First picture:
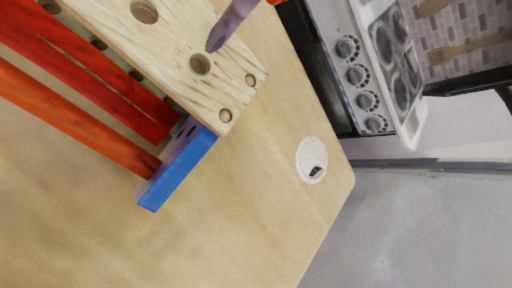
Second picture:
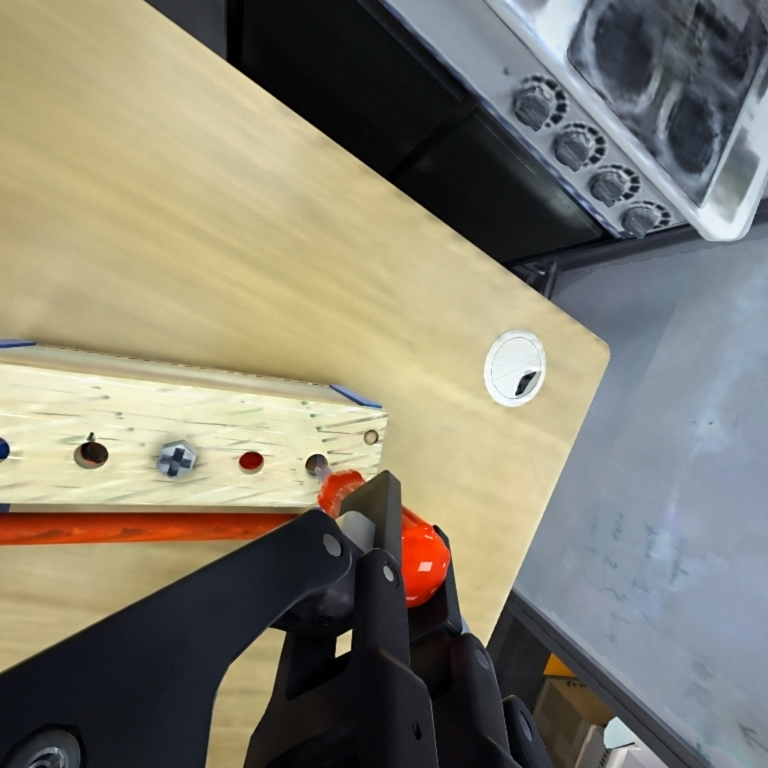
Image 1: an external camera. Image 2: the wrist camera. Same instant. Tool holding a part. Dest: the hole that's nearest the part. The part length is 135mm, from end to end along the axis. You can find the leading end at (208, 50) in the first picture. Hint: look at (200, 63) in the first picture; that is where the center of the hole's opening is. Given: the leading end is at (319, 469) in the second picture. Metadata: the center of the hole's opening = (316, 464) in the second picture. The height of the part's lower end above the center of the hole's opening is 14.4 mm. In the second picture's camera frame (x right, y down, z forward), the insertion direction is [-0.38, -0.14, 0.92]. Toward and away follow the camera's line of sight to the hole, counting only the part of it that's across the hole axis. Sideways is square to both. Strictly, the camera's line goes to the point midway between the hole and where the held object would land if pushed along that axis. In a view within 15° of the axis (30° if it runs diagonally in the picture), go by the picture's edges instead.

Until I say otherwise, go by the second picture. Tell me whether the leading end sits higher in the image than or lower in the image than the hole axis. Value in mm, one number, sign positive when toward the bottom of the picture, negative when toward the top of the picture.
-2.5
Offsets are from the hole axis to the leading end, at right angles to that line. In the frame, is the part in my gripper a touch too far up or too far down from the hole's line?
up
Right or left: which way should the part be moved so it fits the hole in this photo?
right
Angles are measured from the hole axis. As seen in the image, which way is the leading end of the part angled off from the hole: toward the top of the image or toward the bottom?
bottom
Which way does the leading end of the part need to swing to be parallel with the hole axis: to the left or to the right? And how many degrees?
0°
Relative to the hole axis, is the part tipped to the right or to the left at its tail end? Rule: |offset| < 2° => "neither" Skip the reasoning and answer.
neither
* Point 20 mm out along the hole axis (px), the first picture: (211, 50)
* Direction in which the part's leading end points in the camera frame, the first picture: [-0.60, 0.16, 0.78]
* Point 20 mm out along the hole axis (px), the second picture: (323, 475)
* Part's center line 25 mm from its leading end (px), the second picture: (328, 478)
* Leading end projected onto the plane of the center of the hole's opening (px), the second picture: (314, 461)
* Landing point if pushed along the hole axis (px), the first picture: (200, 59)
